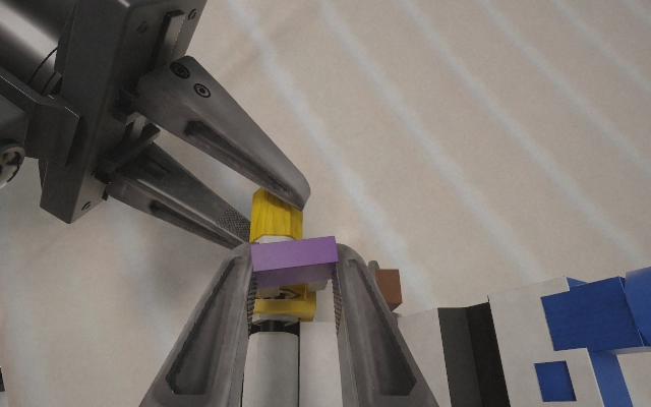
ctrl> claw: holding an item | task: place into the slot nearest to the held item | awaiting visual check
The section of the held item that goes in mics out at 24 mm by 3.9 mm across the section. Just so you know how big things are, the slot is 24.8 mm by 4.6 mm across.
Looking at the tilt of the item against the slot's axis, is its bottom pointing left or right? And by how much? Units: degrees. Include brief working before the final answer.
Bottom at [291, 291]
30 mm back along its center line: [293, 266]
If it were straight, that would be at [293, 266]
The difference has a component of 0.1 px right
At about 3.28 px/mm, that's 0.1 / 3.28 = 0.0 mm
Its top leans asin(0.0 / 30) = 0° that way
Final answer: 0°

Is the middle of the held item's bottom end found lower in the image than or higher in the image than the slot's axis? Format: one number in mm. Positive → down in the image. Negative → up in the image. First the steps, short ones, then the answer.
Bottom at [291, 291], slot at [273, 291]
Gap along the axis ≈ 0.8 mm
Pushed straight in, it lands at [291, 291]
Its miss has a component of 0.7 px up in the image
Scale that way ≈ 2.66 px/mm
Offset = 0.7 / 2.66 = 0.3 mm
Final answer: -0.3

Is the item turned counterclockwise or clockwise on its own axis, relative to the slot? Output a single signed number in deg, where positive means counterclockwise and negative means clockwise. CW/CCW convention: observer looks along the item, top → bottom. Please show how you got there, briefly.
Across its bottom, its midline runs from [261, 295] to [321, 287]
Matched to the slot, that would run from [261, 290] to [321, 291]
So it's rolled about 8° counterclockwise
Final answer: 8

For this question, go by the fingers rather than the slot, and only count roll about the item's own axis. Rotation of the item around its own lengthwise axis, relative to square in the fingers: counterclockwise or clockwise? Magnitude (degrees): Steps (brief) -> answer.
Across its bottom, its midline runs from [261, 295] to [321, 287]
Square in the fingers, that would run from [261, 290] to [321, 291]
So it's rolled about 9° counterclockwise
Final answer: counterclockwise, 9°

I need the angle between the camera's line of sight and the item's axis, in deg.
14°

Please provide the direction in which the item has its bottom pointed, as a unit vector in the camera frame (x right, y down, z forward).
[-0.09, 0.44, 0.89]
